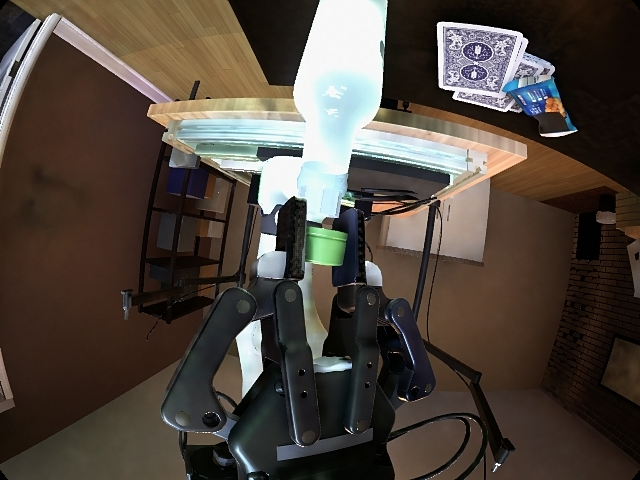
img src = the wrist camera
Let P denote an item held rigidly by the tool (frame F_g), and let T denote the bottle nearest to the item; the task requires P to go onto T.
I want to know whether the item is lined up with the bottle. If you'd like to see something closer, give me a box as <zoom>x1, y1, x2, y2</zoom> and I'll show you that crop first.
<zoom>290, 180, 400, 290</zoom>
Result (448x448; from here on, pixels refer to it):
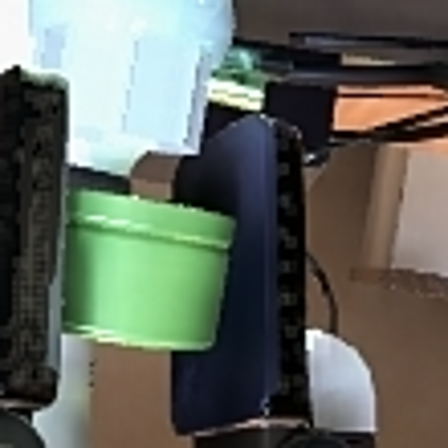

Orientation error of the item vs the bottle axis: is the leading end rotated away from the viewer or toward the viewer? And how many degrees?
1° away

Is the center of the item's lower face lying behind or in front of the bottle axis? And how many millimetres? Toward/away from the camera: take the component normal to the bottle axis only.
Can't tell exactly from this view: probably between 13.0 mm in front and 11.0 mm behind. A closer look or another angle would help.

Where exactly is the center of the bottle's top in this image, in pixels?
x=109, y=138

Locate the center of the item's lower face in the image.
x=123, y=200

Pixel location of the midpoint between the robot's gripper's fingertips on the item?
x=124, y=121

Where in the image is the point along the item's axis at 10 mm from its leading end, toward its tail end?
x=109, y=282

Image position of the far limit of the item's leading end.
x=121, y=204

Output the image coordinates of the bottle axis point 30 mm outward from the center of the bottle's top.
x=70, y=377

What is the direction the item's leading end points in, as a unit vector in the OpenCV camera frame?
[0.16, -0.99, 0.00]

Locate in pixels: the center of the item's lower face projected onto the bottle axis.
x=99, y=197

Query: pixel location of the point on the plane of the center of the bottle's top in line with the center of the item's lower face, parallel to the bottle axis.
x=133, y=139
